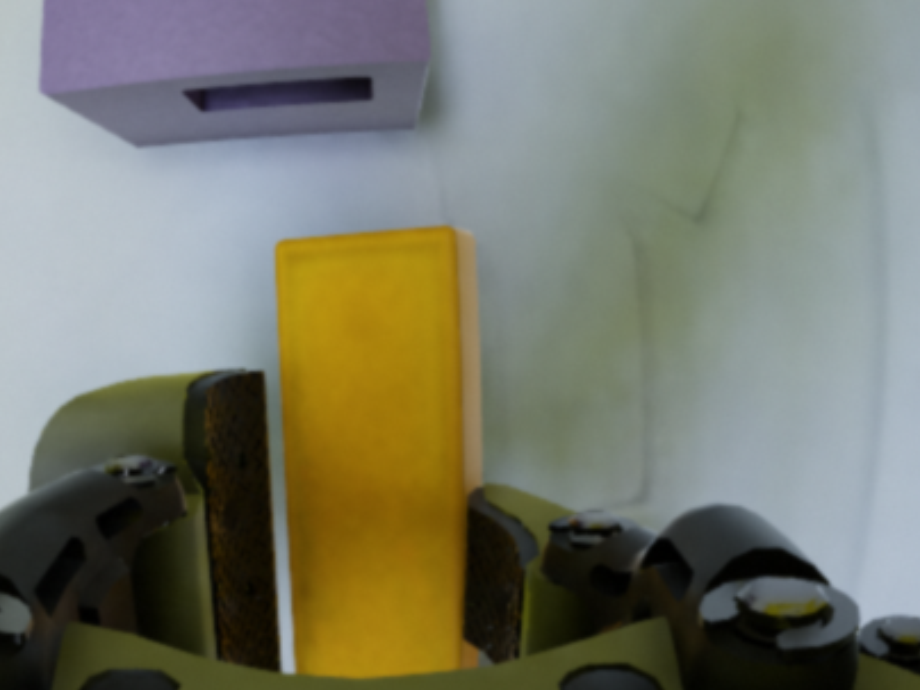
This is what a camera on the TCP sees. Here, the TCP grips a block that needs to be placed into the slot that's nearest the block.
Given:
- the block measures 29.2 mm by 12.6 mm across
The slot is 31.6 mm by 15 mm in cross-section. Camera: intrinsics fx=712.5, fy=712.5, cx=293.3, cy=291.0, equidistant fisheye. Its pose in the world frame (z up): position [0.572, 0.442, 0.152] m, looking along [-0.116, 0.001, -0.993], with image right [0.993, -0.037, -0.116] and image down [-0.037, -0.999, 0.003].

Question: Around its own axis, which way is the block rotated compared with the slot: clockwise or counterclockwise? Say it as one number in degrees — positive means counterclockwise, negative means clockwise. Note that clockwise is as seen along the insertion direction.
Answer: +22.0
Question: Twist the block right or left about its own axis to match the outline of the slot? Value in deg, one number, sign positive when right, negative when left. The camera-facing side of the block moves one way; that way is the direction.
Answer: +22.0
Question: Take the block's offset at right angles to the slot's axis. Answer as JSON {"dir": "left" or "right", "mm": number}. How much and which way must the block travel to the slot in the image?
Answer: {"dir": "left", "mm": 14.1}
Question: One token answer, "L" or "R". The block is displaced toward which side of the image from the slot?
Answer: R
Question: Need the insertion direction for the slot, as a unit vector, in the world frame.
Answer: [0.00, 1.00, 0.00]
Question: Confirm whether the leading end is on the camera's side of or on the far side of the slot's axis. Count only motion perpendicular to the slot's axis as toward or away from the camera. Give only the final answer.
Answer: camera's side
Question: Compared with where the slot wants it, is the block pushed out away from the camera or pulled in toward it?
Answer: Pulled in
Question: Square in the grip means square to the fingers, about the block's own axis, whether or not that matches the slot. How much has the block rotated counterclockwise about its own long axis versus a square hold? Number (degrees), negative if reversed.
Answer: +22.7
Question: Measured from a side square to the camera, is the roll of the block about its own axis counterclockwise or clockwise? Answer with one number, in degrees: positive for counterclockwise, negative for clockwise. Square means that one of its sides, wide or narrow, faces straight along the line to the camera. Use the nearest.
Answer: +22.3
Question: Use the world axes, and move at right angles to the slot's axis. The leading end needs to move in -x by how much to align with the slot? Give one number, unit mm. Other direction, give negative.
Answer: +14.8
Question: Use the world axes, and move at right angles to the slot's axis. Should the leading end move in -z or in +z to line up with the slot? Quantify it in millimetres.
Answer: 9.1 mm -z
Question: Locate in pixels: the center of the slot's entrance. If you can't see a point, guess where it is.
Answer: (280, 94)
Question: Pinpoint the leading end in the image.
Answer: (373, 234)
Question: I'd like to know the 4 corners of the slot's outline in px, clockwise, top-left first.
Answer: (180, 90), (371, 76), (372, 100), (202, 112)
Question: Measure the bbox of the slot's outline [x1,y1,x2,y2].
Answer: [180, 76, 372, 112]
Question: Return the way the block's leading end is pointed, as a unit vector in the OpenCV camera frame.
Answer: [-0.04, -1.00, 0.01]
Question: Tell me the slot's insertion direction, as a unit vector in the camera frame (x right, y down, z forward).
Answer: [-0.04, -1.00, 0.00]
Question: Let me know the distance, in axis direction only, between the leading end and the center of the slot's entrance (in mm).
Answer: 25.7
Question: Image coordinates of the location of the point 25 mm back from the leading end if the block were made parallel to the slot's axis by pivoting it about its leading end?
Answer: (379, 396)
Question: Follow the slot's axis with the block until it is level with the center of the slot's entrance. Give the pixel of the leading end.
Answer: (365, 73)
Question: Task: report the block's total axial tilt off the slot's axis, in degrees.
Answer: 0.7
